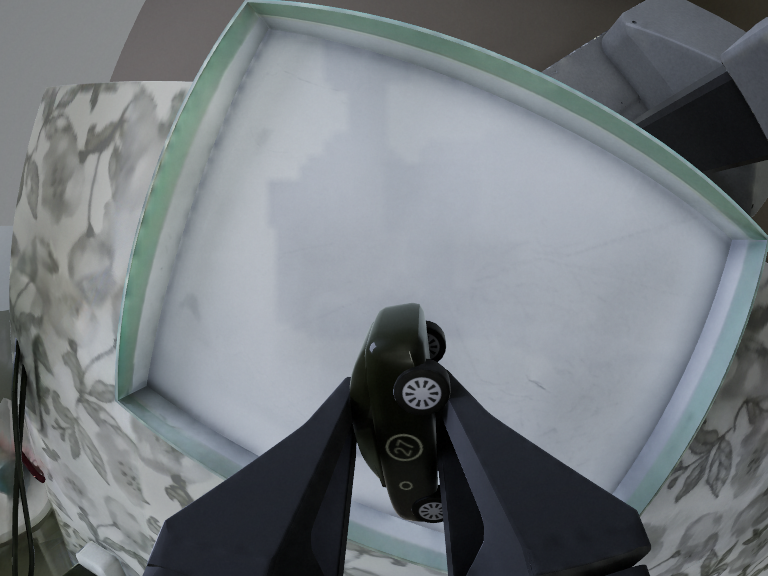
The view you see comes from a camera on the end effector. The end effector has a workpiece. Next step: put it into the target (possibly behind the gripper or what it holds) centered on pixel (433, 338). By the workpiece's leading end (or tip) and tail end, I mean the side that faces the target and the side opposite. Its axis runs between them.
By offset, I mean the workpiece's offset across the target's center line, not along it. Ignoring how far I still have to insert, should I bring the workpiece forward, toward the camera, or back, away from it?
I should bring it forward.
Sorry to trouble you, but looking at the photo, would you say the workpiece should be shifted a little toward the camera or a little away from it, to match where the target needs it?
toward
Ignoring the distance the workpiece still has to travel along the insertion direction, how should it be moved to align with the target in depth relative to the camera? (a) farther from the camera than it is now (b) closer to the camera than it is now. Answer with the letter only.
b
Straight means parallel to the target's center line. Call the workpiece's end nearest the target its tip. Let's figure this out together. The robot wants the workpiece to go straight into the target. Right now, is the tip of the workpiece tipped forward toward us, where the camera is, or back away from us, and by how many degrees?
Forward toward us, 10.9 degrees.
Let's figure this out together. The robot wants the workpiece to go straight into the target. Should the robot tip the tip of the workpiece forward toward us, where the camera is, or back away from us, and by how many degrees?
Back away from us, 10.9 degrees.
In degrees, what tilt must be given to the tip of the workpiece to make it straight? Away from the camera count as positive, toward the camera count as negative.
+10.9°
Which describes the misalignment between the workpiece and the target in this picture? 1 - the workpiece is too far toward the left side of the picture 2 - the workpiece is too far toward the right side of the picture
1
